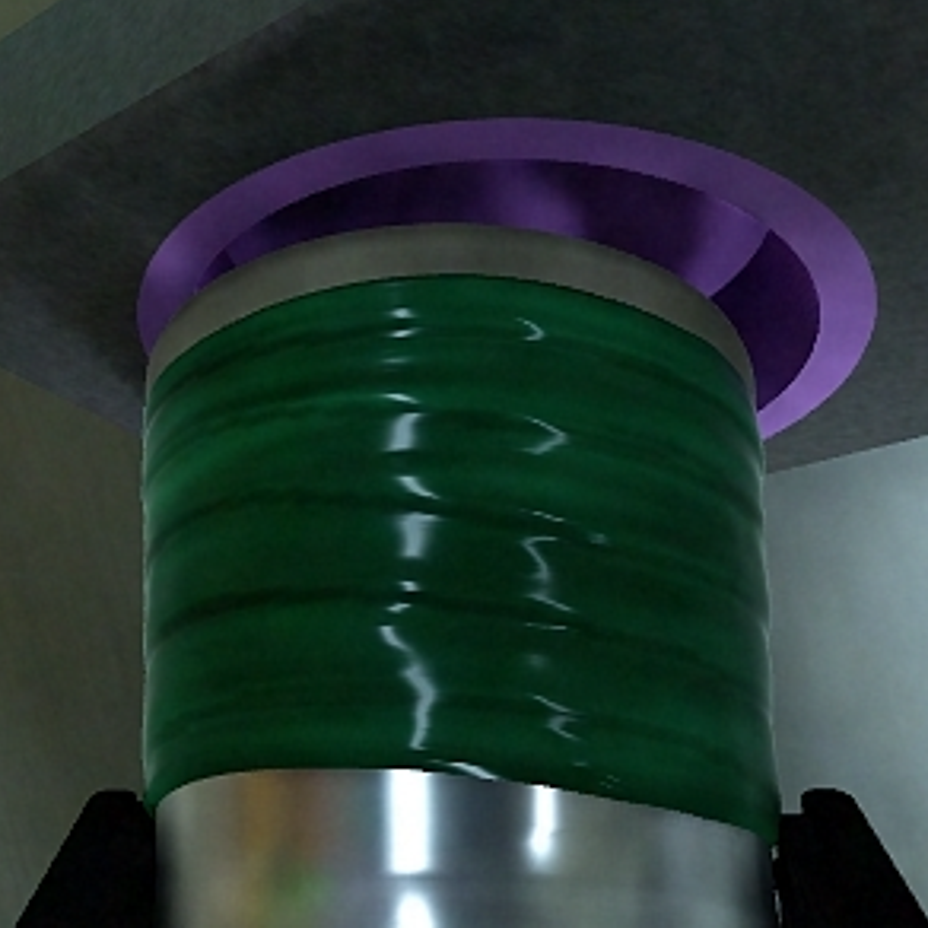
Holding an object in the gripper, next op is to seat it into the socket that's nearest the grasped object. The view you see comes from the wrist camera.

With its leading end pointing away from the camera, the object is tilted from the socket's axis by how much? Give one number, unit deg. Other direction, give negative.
1.0
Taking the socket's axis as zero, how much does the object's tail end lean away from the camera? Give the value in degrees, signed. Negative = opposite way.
-1.0
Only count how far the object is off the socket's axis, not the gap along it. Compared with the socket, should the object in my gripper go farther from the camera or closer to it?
It should go closer to the camera.
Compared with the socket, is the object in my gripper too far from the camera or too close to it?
It's too far from the camera.
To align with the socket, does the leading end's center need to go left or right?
right
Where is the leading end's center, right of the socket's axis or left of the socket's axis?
left
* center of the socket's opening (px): (495, 352)
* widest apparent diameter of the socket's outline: 630 px
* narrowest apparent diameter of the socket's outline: 319 px
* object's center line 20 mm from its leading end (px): (449, 623)
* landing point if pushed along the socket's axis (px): (444, 369)
